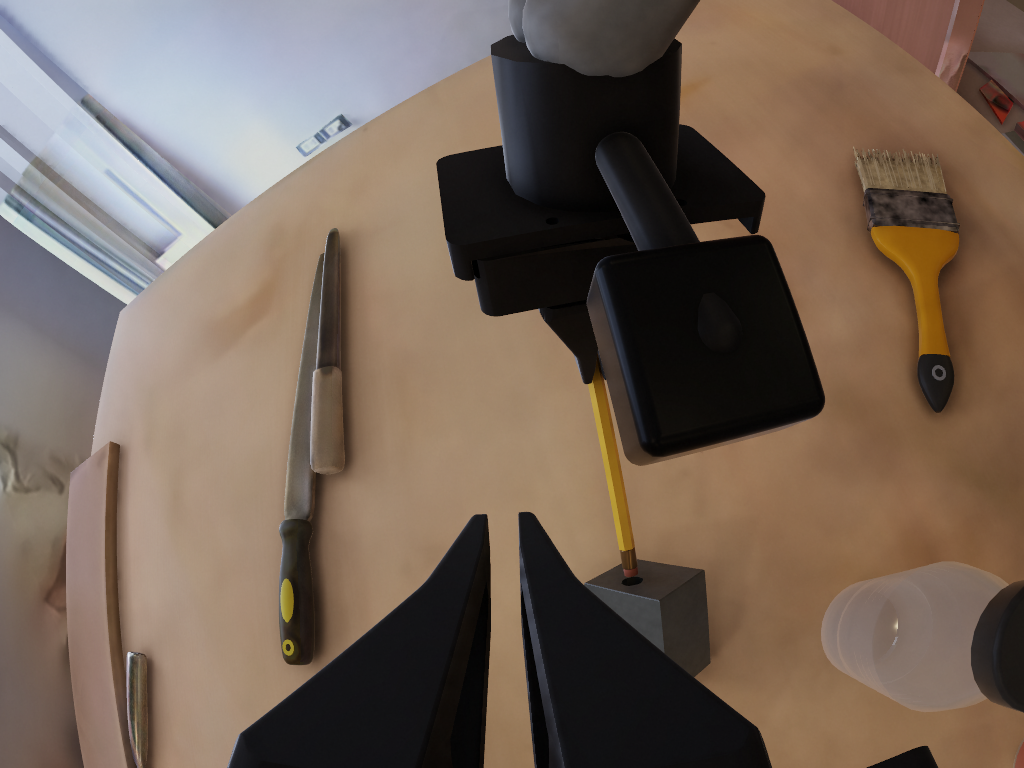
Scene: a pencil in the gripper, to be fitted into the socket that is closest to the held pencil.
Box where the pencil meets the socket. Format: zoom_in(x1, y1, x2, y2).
zoom_in(590, 510, 690, 610)
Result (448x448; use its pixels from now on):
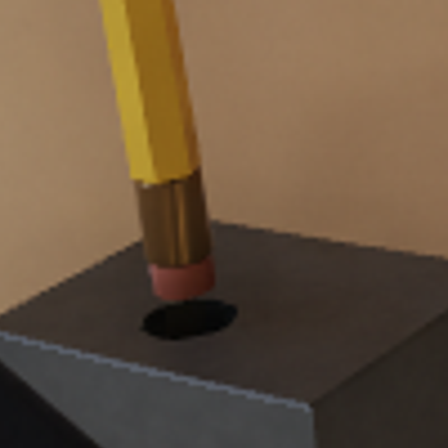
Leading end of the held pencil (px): (186, 288)
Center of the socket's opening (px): (189, 319)
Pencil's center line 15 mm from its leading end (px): (165, 162)
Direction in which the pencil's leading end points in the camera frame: [0.20, 0.98, -0.01]

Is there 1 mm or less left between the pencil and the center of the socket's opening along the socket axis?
No
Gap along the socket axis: 2.8 mm
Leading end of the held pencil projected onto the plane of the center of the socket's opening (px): (189, 311)

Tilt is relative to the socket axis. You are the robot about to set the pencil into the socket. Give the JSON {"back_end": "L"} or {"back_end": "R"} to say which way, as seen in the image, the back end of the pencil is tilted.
{"back_end": "L"}
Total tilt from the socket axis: 2°
